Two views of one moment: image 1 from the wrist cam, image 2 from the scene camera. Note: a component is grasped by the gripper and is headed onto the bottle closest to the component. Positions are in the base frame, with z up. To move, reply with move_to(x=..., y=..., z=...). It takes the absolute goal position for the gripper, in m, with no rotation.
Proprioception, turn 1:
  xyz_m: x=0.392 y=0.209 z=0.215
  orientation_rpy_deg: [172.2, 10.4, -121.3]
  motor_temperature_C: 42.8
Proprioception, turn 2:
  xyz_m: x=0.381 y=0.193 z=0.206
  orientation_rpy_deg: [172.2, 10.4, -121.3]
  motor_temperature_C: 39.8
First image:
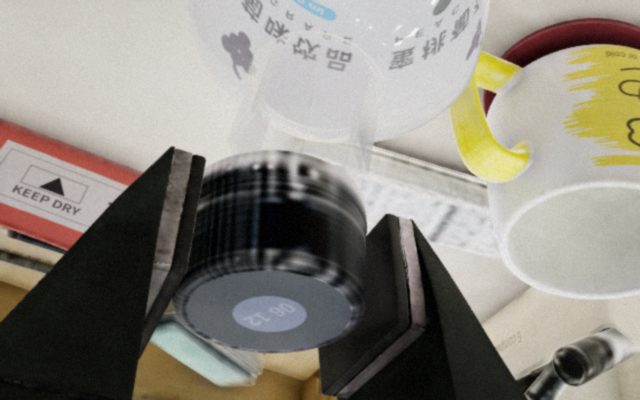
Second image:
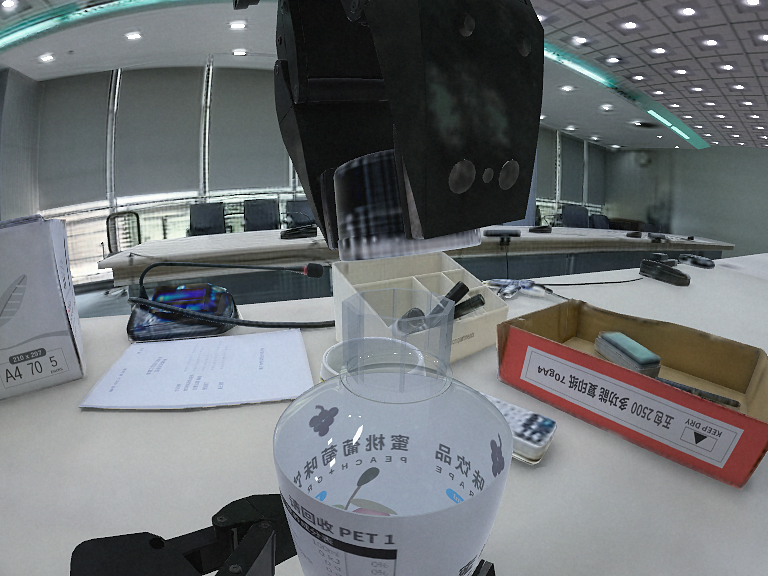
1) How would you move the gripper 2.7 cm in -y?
move_to(x=0.381, y=0.166, z=0.206)
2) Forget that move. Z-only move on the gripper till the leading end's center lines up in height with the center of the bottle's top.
move_to(x=0.381, y=0.193, z=0.194)
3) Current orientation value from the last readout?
[172.2, 10.4, -121.3]
